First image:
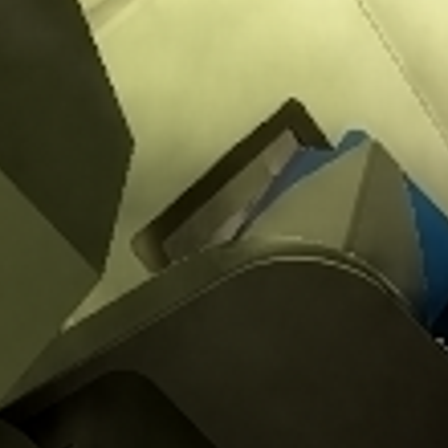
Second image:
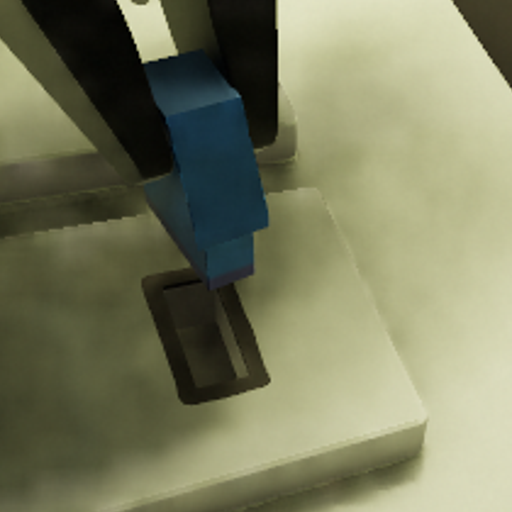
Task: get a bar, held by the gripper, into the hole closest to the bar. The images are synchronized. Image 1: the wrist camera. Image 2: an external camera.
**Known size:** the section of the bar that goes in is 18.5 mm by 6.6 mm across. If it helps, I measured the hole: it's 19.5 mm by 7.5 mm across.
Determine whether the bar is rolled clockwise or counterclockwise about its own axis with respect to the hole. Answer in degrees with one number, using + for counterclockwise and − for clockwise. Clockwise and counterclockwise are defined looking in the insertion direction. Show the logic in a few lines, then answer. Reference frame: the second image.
Across its leading end, its midline runs from x=176, y=245 to x=222, y=229
Matched to the hole, that would run from x=174, y=241 to x=224, y=232
So it's rolled about 12° counterclockwise
So: 12
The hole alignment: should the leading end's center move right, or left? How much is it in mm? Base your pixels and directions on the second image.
0.4 mm left
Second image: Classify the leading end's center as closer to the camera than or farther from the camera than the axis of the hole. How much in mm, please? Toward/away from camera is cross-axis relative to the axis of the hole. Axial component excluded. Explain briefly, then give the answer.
The second image: leading end at x=199, y=237, hole at x=205, y=329
The first image: leading end at x=265, y=243, hole at x=245, y=212
Let g be the gap along the axis, d the offset away from the second image's camera, and s the offset to the right in the second image
s ≈ 0.4 mm
In the second image it looks 12.6 mm out along the axis: 0.63 g + 0.78 d = 12.6
In the first image it looks 2.2 mm out along the axis: 0.51 g - 0.72 d - 0.47 s = 2.2
Solving: g = 12.8 mm, d = 5.8 mm
So: 5.8 mm farther
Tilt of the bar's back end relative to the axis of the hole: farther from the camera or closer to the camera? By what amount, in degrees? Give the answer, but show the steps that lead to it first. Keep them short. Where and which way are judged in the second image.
If it were straight, the bar would be seen about 44° from end-on
It's seen about 44° from end-on
Its back end leans 44 - 44 = 0°
So: 0°
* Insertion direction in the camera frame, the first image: [-0.50, 0.12, 0.86]
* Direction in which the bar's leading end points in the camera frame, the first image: [-0.50, 0.12, 0.86]
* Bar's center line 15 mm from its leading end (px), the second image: x=191, y=153
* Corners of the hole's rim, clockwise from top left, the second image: x=160, y=286, x=213, y=275, x=251, y=375, x=195, y=388
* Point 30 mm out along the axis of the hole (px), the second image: x=190, y=172
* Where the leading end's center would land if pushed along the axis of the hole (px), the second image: x=205, y=299
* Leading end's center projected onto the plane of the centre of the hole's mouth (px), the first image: x=199, y=235
